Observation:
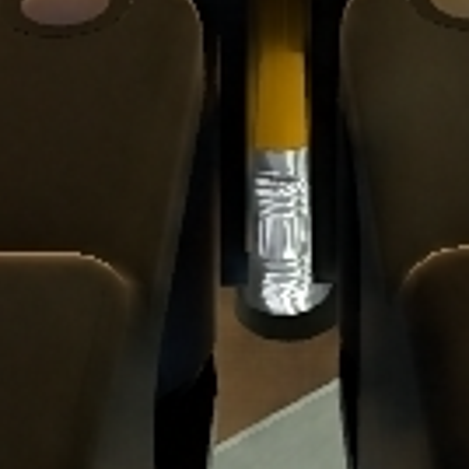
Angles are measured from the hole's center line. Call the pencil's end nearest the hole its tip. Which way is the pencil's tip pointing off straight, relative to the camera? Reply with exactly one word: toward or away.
toward
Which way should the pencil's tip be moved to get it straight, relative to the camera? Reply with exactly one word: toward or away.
away
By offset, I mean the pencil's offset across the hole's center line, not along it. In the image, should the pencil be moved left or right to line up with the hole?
Right
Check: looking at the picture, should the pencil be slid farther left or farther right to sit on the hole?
Farther right
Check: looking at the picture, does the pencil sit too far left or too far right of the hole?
Too far left
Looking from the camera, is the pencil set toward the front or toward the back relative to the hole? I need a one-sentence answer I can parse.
It is set toward the front.
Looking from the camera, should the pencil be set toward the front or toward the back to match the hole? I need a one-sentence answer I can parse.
It should be set toward the back.
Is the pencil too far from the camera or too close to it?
Too close to the camera, by 3.7 mm.
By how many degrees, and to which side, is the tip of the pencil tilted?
11° to the left
